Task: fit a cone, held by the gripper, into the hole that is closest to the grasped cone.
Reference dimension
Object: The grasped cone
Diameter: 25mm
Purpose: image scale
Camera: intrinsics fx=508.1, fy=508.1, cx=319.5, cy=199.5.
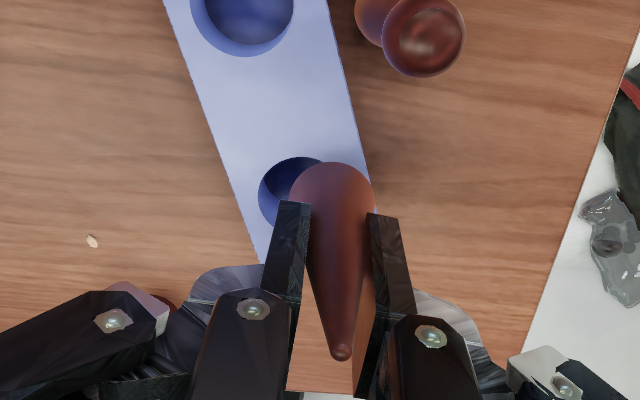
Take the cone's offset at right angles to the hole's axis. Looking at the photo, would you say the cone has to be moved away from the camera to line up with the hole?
Yes
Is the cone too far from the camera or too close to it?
Too close to the camera, by 1.4 mm.
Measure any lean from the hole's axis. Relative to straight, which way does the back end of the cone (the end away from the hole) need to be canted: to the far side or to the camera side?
Far side
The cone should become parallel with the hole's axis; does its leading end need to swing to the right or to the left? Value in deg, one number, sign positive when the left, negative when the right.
+1.4
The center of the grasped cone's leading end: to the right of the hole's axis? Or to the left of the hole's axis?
right
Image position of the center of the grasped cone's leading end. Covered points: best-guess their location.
x=331, y=204
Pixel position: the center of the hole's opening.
x=301, y=198
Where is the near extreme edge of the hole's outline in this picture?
x=298, y=156
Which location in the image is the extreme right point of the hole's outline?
x=345, y=195
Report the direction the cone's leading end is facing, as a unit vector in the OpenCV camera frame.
[0.00, -0.28, 0.96]
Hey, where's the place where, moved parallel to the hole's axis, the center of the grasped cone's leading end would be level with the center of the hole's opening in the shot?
x=330, y=192
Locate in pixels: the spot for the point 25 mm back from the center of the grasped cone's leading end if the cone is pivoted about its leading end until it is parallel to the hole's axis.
x=337, y=249
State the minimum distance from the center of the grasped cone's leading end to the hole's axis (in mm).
8.8
